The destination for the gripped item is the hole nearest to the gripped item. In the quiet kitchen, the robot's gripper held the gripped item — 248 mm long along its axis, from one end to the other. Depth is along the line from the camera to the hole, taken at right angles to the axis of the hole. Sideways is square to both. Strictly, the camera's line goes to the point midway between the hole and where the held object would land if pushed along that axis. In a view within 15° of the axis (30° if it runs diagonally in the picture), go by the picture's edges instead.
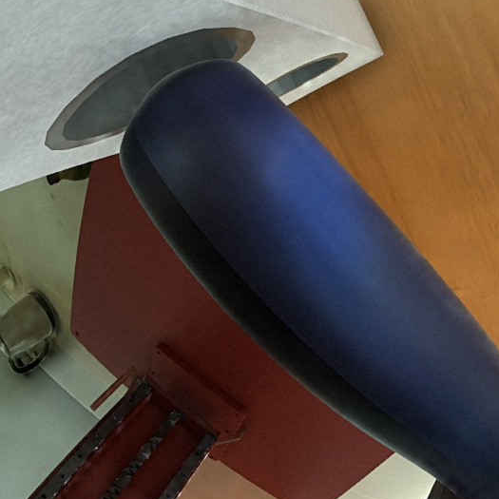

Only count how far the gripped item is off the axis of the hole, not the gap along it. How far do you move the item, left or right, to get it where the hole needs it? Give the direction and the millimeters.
2.0 mm left
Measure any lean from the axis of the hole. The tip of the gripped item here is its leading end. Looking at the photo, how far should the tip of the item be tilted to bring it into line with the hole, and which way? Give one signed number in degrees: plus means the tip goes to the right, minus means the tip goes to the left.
13.1°
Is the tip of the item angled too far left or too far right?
Too far left
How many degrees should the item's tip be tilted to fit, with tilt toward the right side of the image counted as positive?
13.1°
